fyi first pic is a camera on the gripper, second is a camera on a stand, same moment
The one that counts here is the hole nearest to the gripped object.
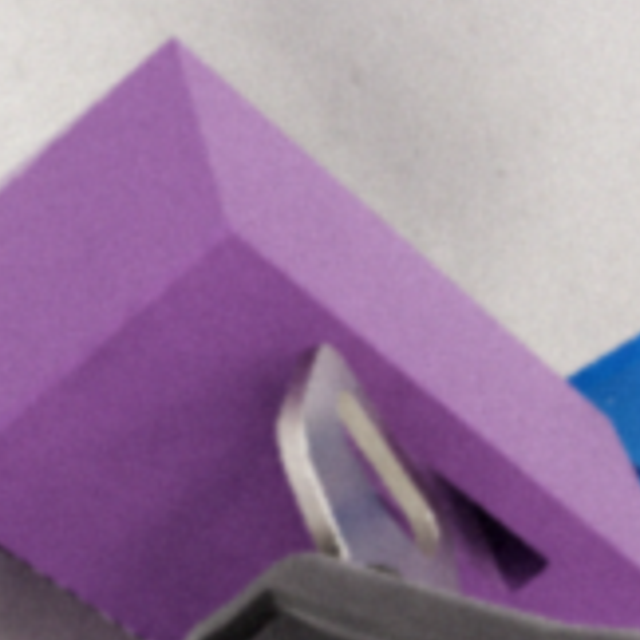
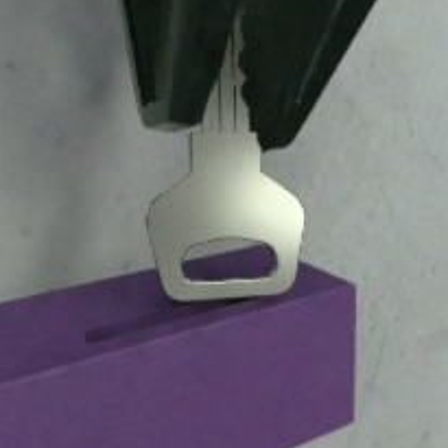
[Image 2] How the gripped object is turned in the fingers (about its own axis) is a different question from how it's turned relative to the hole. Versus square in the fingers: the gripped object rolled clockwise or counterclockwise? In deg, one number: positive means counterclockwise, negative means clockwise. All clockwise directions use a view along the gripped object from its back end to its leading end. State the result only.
-15.3

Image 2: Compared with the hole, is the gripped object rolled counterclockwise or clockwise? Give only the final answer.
clockwise

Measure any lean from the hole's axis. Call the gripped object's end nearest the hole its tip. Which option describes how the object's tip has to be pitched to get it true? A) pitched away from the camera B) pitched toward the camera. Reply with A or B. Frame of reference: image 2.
A

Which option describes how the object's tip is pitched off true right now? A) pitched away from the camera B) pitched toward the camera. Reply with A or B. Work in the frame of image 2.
B

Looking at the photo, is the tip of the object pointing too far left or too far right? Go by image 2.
It's pointing too far left.

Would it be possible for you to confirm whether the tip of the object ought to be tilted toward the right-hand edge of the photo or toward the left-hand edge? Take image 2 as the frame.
It ought to be tilted toward the right-hand edge.

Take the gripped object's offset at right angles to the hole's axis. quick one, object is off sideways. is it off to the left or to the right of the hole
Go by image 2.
to the right

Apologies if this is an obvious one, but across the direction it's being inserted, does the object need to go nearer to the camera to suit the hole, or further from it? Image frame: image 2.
nearer

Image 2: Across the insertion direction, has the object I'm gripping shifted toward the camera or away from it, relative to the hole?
It has shifted away from the camera.

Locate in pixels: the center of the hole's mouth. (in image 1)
[424, 496]

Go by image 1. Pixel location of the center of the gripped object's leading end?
[379, 431]

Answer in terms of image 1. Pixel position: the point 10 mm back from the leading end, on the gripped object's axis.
[377, 520]

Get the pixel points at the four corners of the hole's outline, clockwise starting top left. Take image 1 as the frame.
[286, 423], [330, 386], [552, 563], [510, 596]

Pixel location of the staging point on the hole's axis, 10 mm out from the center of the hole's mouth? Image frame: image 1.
[455, 581]

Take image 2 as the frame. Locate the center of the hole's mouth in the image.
[174, 314]

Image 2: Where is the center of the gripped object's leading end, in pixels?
[230, 297]

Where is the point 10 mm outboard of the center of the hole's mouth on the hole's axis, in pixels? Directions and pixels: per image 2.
[166, 253]

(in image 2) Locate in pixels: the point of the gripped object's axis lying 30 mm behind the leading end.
[223, 101]

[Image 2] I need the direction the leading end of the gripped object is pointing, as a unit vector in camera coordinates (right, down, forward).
[0.03, 0.99, 0.15]

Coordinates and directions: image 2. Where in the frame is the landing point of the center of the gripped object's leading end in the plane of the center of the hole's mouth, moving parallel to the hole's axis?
[231, 305]

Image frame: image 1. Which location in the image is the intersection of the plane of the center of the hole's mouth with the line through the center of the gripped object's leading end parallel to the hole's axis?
[376, 421]
